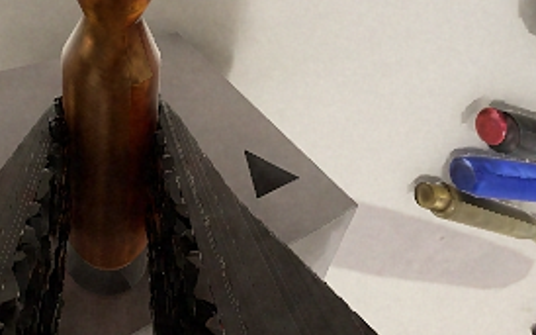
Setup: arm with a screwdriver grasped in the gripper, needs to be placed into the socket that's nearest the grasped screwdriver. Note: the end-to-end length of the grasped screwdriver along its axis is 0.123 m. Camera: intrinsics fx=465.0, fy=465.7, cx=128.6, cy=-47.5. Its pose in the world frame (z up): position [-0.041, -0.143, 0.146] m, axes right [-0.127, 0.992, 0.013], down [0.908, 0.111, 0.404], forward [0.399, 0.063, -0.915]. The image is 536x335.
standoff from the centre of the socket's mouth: 4.7 mm
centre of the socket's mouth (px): (105, 248)
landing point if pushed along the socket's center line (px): (105, 250)
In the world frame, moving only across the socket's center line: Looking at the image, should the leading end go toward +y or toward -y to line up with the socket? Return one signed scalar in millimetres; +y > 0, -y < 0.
-0.1
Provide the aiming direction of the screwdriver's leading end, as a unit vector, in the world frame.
[1.00, 0.09, 0.01]
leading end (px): (108, 235)
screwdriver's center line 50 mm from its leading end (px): (113, 31)
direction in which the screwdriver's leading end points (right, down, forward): [-0.03, 0.92, 0.40]
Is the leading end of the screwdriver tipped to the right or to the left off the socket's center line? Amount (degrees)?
right, 5°
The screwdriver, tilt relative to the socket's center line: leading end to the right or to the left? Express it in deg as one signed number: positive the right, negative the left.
+5
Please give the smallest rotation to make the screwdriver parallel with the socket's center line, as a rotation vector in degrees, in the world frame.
[0, 0, -5]
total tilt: 5°
